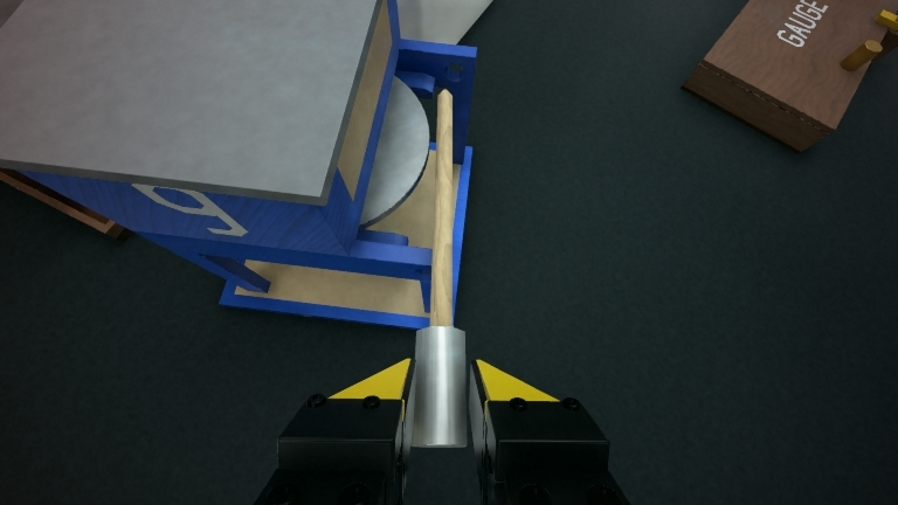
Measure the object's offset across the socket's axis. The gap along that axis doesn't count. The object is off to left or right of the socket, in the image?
Left

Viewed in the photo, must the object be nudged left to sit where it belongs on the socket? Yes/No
No

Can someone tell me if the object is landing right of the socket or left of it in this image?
It's landing left of it.

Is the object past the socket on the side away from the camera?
Yes

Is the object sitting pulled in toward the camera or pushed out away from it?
Pushed out away from the camera, 2.8 mm.

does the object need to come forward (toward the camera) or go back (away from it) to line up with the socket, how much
forward, 2.8 mm

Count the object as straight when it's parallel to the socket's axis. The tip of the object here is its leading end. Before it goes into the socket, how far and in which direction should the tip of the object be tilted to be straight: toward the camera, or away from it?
11° toward the camera

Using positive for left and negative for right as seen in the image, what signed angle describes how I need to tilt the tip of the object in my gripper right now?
-5°

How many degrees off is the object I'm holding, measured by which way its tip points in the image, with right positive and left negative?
-5°

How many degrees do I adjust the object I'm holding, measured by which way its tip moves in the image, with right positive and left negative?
5°
